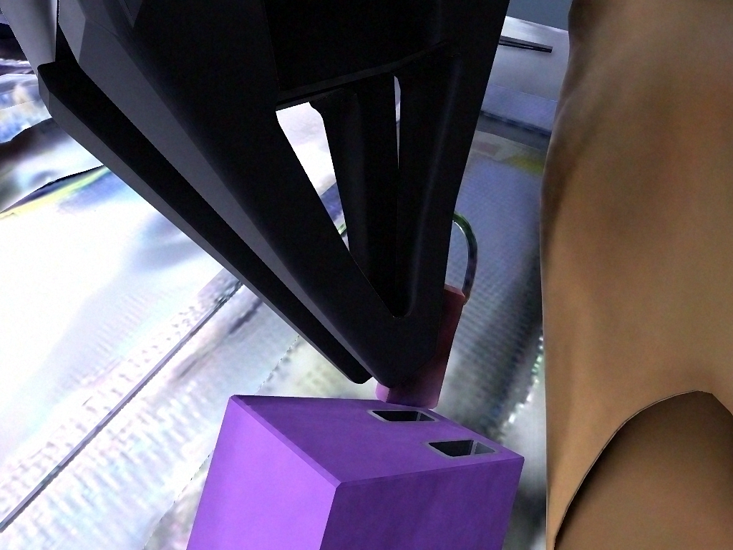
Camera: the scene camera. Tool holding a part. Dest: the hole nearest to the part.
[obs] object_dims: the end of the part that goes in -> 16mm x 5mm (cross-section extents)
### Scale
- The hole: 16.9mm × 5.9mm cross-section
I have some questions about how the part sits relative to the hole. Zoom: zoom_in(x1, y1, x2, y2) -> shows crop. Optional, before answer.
zoom_in(260, 150, 620, 510)
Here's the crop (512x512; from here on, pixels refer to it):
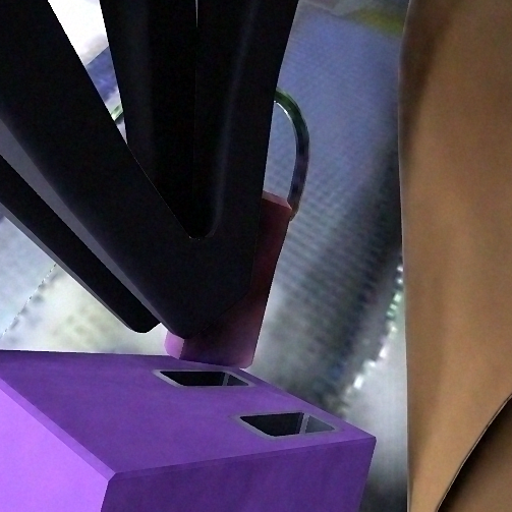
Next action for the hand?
Tilt the part's tail end 4° toward the camera, pivoting on its leading end. Roll it 8° counterclockwise, as seen from its tail end. Then push it straight in.
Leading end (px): (207, 361)
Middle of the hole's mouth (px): (206, 378)
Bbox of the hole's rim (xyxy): [157, 371, 251, 386]
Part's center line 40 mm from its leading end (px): (267, 124)
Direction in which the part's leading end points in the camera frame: [-0.26, 0.96, -0.10]
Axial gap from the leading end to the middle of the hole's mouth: 2.7 mm
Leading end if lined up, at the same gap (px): (210, 362)
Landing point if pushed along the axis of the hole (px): (203, 377)
